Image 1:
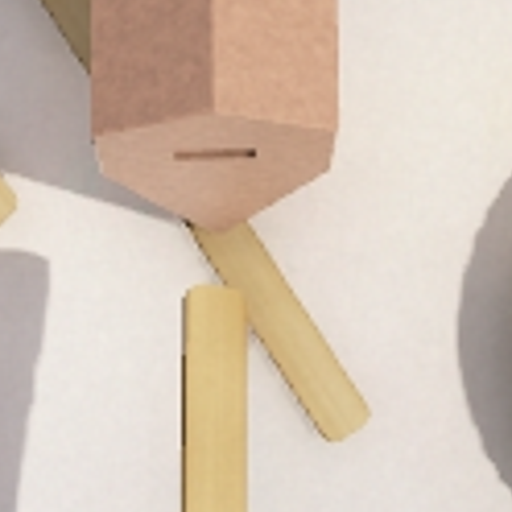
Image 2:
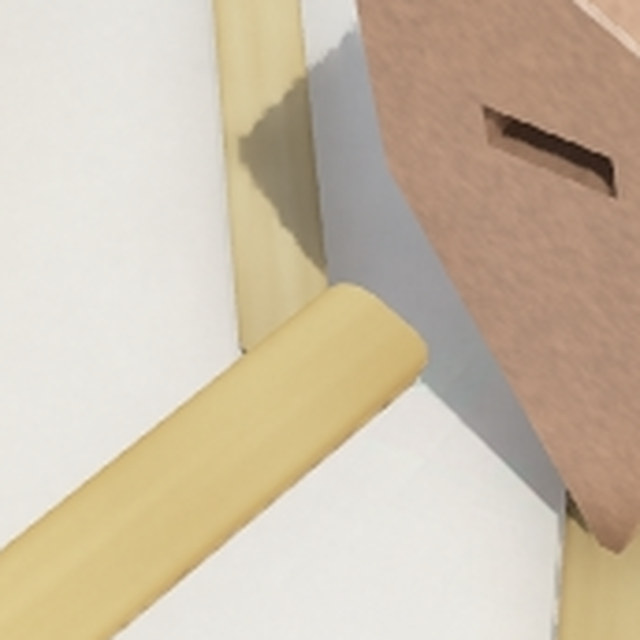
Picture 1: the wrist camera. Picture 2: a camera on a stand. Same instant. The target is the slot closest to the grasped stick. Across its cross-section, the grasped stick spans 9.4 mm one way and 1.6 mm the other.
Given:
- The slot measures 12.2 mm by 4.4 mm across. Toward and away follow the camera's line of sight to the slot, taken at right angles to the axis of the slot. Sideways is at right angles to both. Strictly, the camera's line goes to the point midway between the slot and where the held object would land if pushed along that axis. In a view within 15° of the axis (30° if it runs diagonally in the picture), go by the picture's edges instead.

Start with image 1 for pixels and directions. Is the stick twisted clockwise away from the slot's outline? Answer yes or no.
Yes
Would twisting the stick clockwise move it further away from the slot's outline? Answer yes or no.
Yes
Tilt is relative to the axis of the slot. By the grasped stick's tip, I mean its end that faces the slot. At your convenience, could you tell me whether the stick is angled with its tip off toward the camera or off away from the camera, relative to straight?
Away
